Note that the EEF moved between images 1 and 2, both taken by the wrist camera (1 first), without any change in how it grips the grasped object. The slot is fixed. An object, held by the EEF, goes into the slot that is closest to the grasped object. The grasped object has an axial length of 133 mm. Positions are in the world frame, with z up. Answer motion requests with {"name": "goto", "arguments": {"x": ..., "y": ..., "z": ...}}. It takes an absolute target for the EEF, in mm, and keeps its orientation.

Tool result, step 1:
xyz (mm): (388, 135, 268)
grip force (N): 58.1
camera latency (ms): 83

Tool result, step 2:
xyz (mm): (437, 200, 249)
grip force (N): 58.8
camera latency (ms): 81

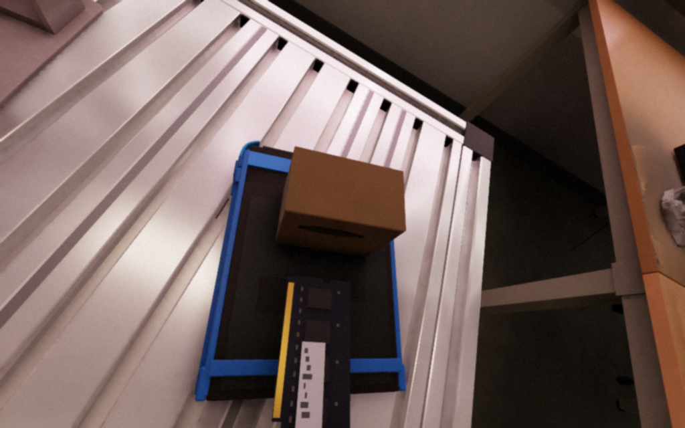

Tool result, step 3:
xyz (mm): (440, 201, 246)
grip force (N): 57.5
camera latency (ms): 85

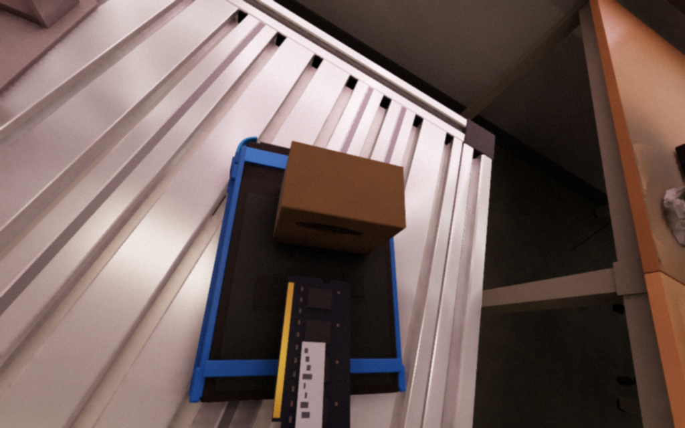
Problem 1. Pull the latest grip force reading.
57.5 N
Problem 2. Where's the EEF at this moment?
(440, 201, 246)
